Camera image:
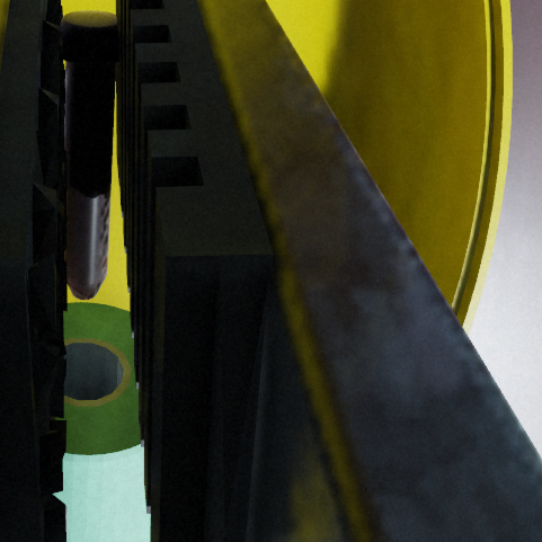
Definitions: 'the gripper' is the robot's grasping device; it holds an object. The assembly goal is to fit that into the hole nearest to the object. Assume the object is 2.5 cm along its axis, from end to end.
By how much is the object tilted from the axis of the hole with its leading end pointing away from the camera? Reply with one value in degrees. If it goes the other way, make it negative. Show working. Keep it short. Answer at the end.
If it were straight, the object would be seen about 52° from end-on
It's seen about 58° from end-on
Its back end leans 58 - 52 = 6° farther from the camera, so its leading end points closer to the camera
Final answer: -6
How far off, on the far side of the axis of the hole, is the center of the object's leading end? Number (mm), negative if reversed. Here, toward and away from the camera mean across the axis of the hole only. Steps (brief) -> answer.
Leading end at [83, 293], hole at [84, 370]
Gap along the axis ≈ 14.2 mm
Pushed straight in, it lands at [79, 424]
Its miss has a component of 54.8 px closer to the camera
Scale that way ≈ 8.23 px/mm
Offset = 54.8 / 8.23 = 6.7 mm
Final answer: -6.7
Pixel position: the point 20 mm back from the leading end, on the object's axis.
[90, 70]
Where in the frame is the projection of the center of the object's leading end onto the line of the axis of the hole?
[88, 245]
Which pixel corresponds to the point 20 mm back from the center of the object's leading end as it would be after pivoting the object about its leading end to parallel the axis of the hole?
[90, 80]
